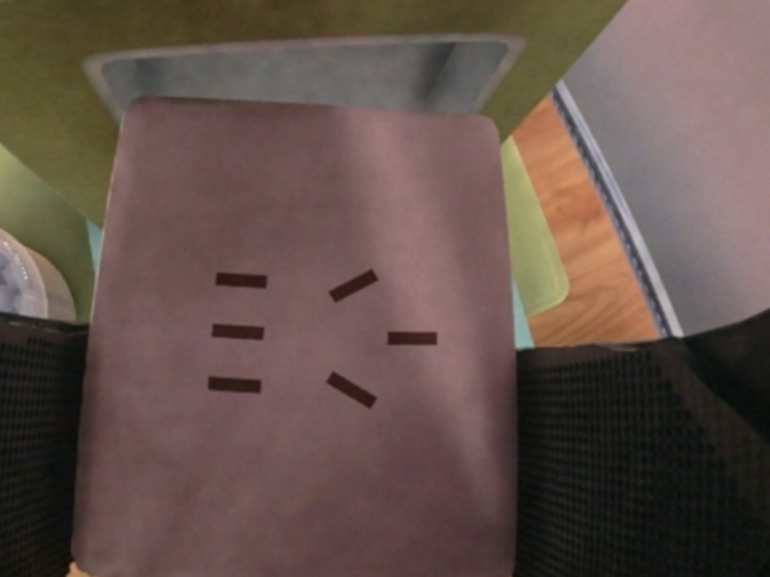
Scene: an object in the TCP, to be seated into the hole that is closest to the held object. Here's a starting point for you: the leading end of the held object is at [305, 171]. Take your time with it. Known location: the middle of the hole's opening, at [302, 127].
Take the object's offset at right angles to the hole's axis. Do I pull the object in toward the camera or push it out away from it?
Pull it in toward the camera, 3.7 mm.
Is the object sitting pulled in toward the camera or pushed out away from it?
Pushed out away from the camera, 3.7 mm.
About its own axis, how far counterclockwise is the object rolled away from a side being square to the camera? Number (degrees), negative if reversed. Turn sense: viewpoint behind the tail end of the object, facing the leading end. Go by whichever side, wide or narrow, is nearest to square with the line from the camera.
-2.1
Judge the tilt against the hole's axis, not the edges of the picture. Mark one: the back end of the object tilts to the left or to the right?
left
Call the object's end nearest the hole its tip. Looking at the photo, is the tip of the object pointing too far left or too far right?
It's pointing too far right.
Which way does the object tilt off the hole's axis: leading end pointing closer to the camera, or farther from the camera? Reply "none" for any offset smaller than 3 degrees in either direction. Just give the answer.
Farther
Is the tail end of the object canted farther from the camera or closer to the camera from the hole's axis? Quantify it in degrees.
Closer, 5.7 degrees
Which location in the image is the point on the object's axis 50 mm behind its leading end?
[294, 437]
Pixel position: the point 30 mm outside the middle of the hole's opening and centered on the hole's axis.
[316, 283]
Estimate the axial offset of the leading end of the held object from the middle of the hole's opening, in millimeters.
7.7 mm
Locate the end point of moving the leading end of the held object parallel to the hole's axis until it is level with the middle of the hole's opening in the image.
[302, 134]
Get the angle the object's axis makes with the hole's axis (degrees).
8.6 degrees
